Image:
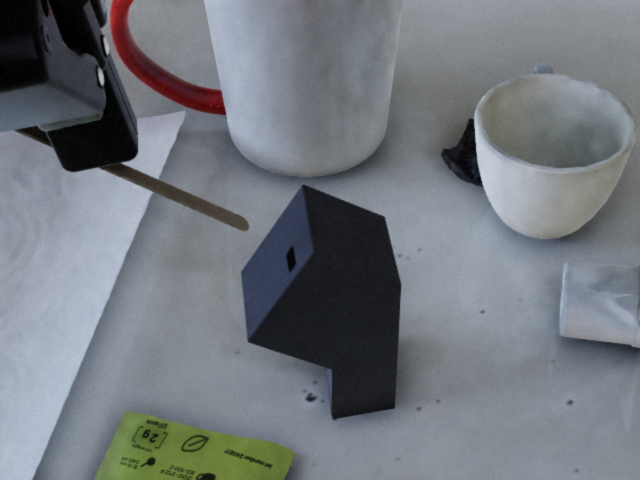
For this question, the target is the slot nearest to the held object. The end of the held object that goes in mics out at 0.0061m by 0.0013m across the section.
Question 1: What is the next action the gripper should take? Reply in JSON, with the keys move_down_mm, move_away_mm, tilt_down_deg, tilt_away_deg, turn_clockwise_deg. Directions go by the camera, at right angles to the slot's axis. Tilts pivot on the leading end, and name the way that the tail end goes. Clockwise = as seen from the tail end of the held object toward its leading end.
{"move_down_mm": 5.2, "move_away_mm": 0.1, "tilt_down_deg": 3, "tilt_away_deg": 10, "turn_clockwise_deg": -3}
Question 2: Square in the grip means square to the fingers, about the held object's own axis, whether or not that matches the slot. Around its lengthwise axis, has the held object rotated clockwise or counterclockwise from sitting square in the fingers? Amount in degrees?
counterclockwise, 5°
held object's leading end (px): (247, 226)
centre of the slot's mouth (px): (291, 259)
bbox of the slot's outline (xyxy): [286, 246, 295, 271]
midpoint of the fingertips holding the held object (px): (102, 150)
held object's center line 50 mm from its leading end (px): (114, 166)
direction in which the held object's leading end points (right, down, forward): [0.75, 0.34, 0.56]
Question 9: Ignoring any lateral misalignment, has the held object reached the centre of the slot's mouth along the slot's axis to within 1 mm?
no
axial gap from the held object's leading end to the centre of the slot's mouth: 18 mm
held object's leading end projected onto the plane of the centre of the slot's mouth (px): (296, 244)
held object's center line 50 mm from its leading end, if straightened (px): (101, 171)
